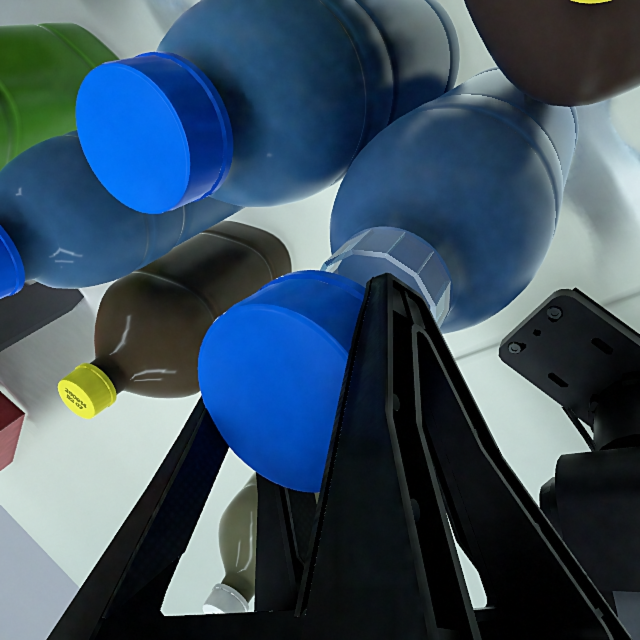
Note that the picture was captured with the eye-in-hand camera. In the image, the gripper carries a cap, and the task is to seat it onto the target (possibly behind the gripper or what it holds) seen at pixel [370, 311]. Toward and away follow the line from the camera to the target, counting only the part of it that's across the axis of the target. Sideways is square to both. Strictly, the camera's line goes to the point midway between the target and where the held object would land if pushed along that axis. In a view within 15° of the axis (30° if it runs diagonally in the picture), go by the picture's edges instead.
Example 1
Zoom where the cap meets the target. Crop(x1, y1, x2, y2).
crop(200, 120, 550, 470)
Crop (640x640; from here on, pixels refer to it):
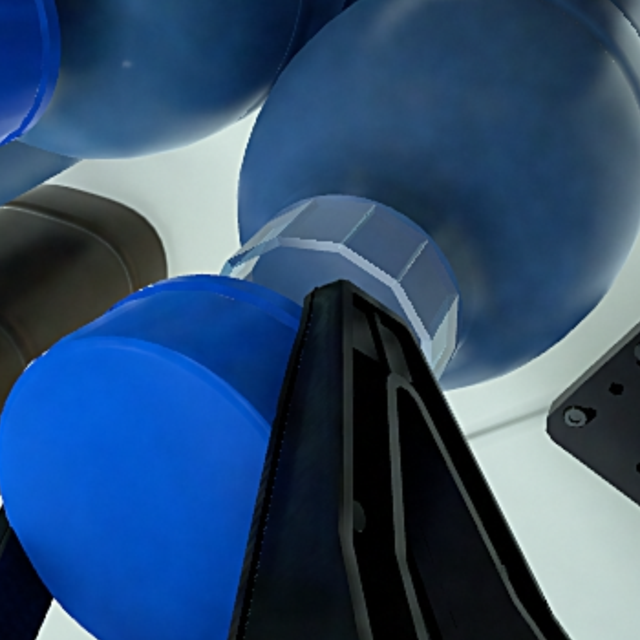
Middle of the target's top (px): [311, 350]
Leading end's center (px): [226, 446]
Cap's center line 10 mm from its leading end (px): [184, 482]
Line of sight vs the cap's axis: 39°
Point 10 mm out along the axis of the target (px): [286, 384]
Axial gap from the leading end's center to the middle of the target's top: 29.7 mm
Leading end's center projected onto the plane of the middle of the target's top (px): [313, 335]
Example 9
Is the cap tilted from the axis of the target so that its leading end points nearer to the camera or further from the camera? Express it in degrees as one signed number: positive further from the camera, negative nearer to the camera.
6
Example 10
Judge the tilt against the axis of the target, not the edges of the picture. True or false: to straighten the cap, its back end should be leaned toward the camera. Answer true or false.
false
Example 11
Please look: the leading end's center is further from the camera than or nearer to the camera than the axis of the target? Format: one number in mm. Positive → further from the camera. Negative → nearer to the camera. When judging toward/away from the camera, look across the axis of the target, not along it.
-2.4
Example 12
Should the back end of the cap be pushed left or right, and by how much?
Right, 7°
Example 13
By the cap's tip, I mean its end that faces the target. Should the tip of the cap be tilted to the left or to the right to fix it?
The tip should be tilted to the left.
